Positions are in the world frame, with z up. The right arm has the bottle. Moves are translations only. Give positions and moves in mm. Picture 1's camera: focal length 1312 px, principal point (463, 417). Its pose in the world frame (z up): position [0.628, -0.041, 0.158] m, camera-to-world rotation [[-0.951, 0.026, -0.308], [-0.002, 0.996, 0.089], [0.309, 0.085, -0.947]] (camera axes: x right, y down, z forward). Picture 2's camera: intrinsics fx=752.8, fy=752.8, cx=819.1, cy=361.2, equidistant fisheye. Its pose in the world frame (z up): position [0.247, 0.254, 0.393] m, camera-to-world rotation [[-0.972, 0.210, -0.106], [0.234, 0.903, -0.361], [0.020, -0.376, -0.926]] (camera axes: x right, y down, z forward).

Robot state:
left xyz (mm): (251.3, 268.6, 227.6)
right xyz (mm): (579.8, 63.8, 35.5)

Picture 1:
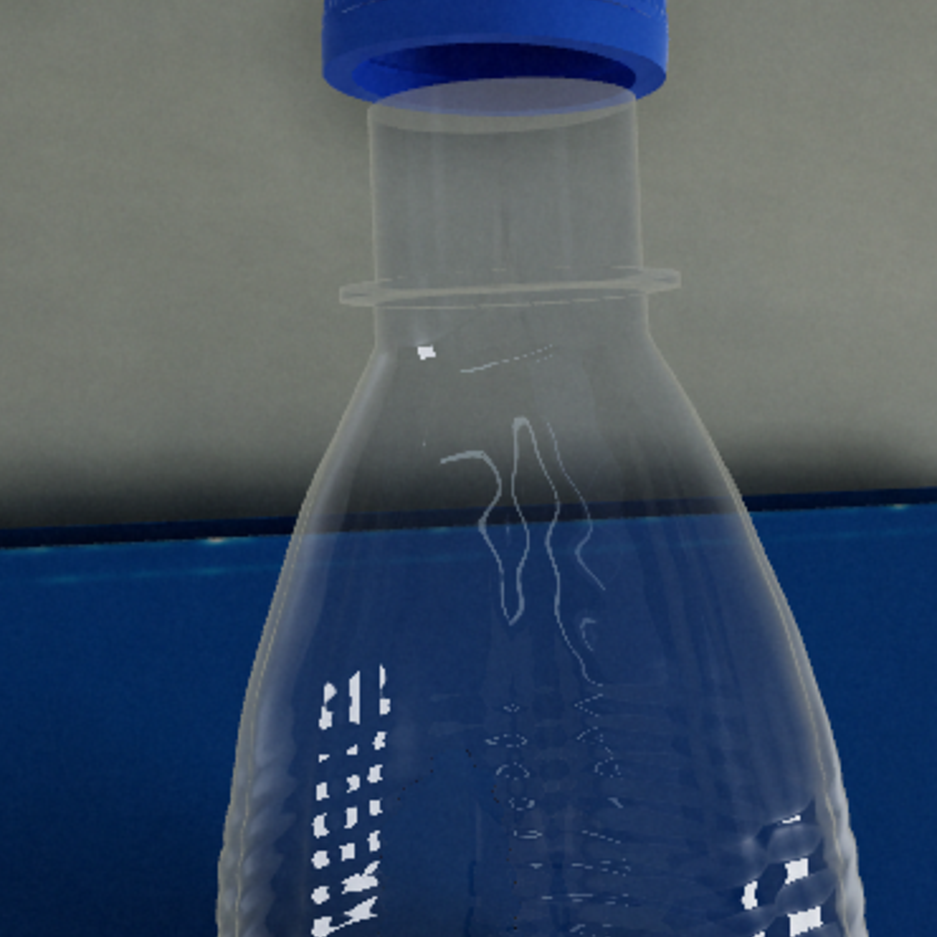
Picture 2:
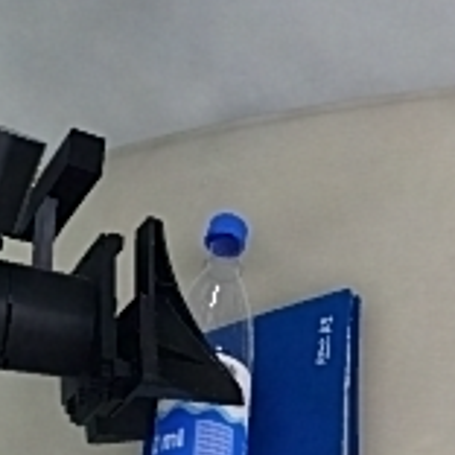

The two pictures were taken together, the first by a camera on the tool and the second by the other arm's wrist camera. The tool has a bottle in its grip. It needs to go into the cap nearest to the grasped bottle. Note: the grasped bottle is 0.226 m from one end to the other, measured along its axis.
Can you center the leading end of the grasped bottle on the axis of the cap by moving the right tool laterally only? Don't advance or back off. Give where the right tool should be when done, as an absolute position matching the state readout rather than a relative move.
(581.3, 63.6, 37.7)
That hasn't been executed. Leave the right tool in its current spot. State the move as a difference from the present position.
(0.0, 0.0, 0.0)
